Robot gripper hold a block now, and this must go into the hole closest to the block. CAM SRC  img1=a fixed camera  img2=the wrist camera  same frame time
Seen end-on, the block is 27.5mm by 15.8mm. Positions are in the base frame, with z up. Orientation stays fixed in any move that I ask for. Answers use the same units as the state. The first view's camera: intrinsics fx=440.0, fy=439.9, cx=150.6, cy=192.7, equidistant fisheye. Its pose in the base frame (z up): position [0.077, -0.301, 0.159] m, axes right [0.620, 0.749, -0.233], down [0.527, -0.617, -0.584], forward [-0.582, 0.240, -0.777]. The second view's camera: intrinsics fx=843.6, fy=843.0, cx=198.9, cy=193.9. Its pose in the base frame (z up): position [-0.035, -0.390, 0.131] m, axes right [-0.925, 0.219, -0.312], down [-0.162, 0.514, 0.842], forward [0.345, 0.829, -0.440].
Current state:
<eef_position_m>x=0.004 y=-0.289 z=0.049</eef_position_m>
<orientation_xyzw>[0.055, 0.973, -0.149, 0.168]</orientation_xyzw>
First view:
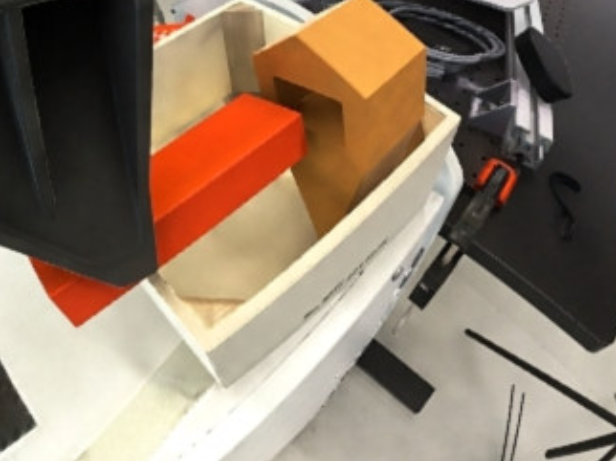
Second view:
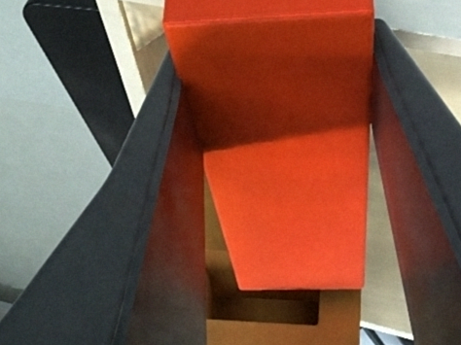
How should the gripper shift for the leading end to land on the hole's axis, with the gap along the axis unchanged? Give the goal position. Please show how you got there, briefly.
Now at x=0.004 y=-0.289 z=0.049
Move by x=0.009 y=-0.001 z=0.007
x: 0.004 + 0.009 = 0.013
y: -0.289 - 0.001 = -0.290
z: 0.049 + 0.007 = 0.056
Final answer: x=0.013 y=-0.290 z=0.056
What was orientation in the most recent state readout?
[0.055, 0.973, -0.149, 0.168]
